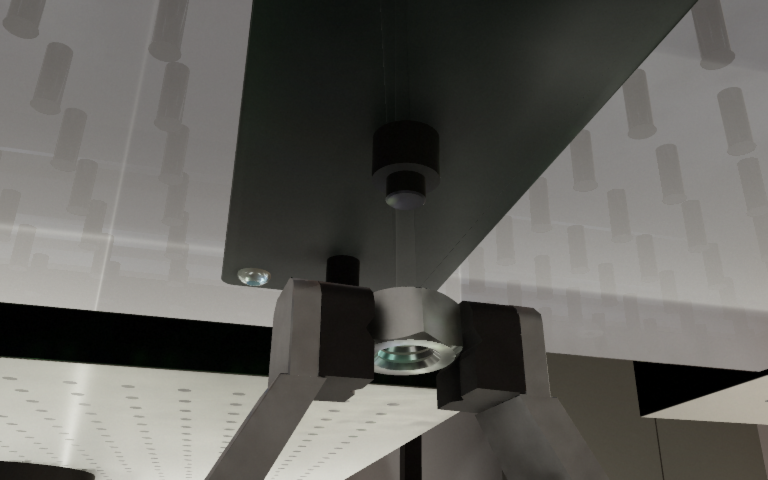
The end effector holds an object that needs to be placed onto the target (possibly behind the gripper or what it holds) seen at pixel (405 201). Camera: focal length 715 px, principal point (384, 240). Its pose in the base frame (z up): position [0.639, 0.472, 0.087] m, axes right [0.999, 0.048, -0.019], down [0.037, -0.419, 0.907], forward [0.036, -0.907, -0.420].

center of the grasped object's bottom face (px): (403, 307)
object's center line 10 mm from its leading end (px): (405, 357)
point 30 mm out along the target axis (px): (404, 342)
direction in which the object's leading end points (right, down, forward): [-0.03, -0.86, 0.50]
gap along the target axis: 23 mm
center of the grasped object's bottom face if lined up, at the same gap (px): (405, 309)
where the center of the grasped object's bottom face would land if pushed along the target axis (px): (404, 199)

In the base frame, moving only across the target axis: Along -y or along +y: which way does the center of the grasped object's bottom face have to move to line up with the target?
-y

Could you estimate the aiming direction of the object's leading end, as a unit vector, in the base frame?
[-0.04, -0.10, -0.99]

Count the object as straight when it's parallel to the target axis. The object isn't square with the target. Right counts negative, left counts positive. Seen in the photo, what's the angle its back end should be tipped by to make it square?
3°

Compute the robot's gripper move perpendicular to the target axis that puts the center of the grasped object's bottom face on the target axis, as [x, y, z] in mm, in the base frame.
[0.3, -0.8, 0.0]

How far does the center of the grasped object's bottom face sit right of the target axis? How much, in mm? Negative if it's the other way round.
0

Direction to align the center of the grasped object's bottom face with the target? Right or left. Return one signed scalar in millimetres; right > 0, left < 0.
0

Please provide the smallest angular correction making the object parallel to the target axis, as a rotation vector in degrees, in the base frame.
[6, -2, 0]

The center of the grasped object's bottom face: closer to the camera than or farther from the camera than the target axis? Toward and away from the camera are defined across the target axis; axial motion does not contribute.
closer

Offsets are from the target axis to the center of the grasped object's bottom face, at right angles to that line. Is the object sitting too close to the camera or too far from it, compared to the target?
Too close

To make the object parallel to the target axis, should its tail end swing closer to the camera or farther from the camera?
farther

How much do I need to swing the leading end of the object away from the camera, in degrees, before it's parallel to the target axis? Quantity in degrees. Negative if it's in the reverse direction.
-5
